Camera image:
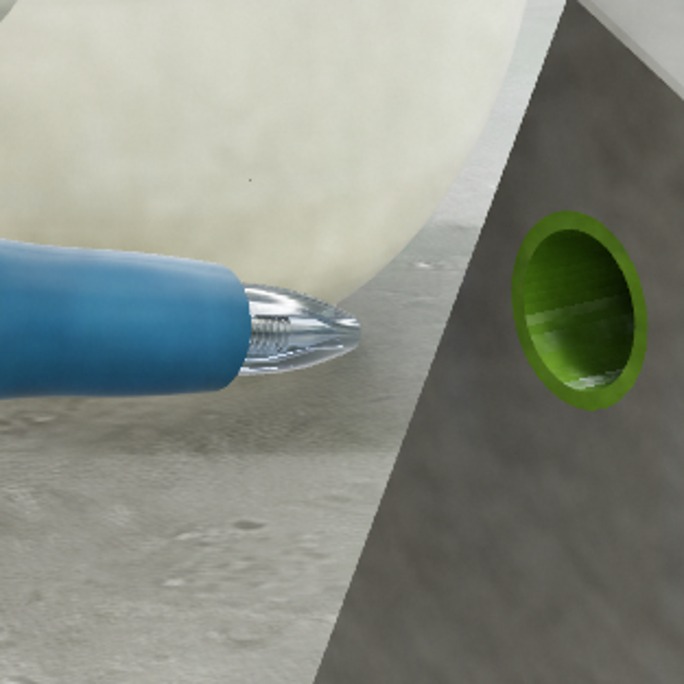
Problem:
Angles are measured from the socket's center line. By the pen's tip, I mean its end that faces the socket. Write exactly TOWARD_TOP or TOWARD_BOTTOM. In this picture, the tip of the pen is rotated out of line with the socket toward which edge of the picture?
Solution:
TOWARD_BOTTOM
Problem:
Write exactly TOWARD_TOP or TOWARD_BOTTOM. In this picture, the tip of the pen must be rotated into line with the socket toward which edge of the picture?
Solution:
TOWARD_TOP
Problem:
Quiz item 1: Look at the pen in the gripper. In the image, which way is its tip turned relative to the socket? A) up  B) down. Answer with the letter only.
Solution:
B
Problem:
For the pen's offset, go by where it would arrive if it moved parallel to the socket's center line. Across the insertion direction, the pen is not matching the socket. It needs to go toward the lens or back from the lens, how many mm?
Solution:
Back from the lens, 1 mm.
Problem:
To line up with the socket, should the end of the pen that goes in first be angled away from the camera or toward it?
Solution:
toward
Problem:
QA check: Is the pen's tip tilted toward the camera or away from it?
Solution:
The tip is tilted 3° away from the camera.
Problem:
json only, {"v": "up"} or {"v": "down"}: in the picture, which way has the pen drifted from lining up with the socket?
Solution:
{"v": "up"}
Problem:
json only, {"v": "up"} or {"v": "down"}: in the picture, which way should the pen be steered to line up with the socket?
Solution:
{"v": "down"}
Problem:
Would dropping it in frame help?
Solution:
Yes
